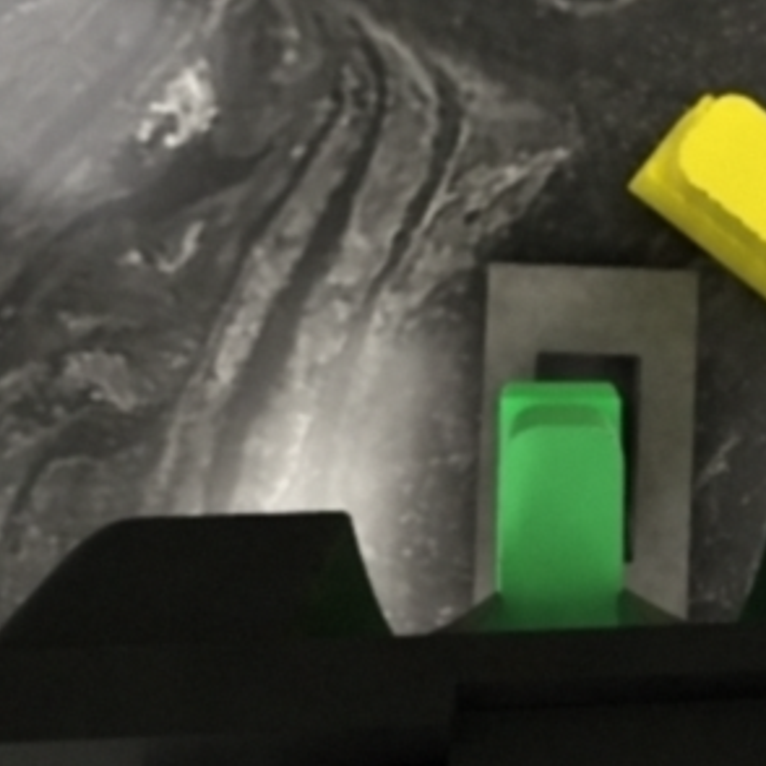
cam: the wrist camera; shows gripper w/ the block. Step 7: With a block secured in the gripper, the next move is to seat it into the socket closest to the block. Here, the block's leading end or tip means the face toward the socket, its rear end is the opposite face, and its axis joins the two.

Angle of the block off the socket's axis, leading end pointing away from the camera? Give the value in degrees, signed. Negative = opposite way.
0
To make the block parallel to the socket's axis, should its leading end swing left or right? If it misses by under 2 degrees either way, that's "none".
none
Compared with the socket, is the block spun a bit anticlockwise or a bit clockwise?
anticlockwise
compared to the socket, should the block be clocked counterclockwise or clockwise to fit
clockwise
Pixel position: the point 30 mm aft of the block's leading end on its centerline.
[560, 541]
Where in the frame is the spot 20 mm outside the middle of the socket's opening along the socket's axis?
[589, 480]
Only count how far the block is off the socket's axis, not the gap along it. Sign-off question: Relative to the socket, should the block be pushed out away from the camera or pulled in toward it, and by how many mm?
In toward the camera, 3.0 mm
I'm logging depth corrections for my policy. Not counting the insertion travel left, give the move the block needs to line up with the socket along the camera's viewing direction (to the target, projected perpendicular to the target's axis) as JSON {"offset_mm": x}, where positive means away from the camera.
{"offset_mm": -3.0}
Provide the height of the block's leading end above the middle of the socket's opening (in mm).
16.5 mm
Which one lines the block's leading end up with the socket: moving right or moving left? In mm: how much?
right, 9.4 mm
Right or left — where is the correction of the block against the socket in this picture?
Right
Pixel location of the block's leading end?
[557, 491]
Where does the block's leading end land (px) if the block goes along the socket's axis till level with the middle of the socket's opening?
[556, 471]
